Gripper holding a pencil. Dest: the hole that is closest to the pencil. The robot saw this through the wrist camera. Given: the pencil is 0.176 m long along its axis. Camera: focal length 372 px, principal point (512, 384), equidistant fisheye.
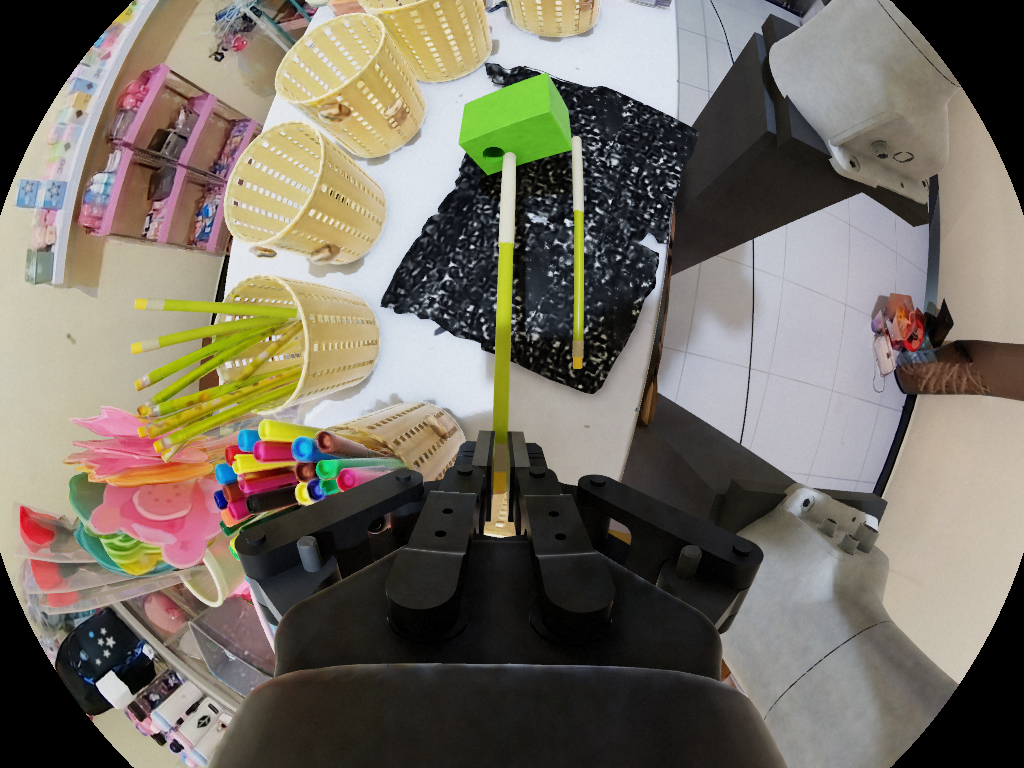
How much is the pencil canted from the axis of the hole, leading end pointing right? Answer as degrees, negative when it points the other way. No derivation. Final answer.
0
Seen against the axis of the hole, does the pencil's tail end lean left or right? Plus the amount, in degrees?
0 degrees
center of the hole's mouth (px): (493, 154)
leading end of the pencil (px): (509, 155)
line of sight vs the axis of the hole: 45 degrees
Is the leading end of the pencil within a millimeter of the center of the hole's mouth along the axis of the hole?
yes
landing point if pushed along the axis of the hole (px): (509, 154)
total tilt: 1 degree
